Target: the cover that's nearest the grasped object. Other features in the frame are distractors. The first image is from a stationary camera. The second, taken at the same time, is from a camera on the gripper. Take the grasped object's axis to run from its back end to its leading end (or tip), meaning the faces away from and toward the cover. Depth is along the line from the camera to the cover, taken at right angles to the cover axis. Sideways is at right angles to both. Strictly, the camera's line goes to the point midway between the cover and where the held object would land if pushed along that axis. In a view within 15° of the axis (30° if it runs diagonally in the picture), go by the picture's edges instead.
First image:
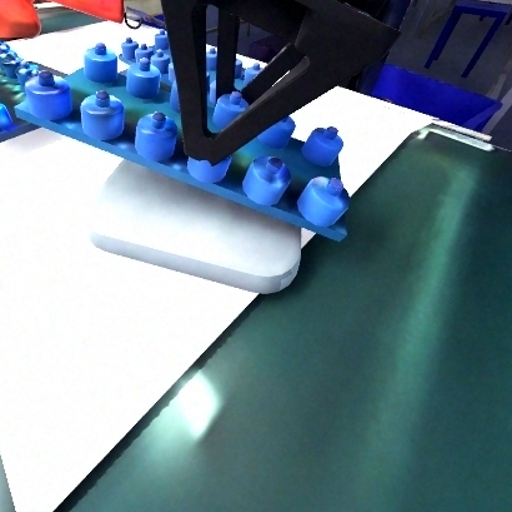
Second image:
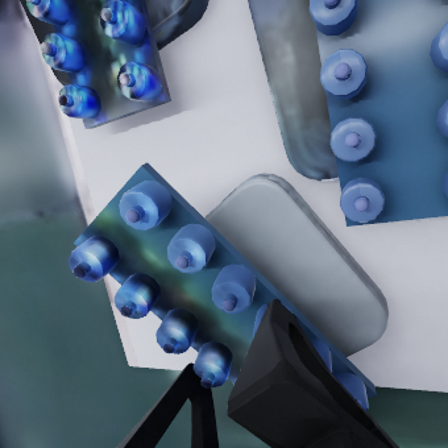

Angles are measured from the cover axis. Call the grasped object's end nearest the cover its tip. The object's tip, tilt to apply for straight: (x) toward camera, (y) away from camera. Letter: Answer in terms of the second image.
y

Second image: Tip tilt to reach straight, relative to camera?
4° away from the camera.

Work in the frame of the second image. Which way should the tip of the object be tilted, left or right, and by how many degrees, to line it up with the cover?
Right, 12 degrees

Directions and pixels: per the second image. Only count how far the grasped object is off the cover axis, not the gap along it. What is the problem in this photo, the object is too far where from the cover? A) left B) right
A
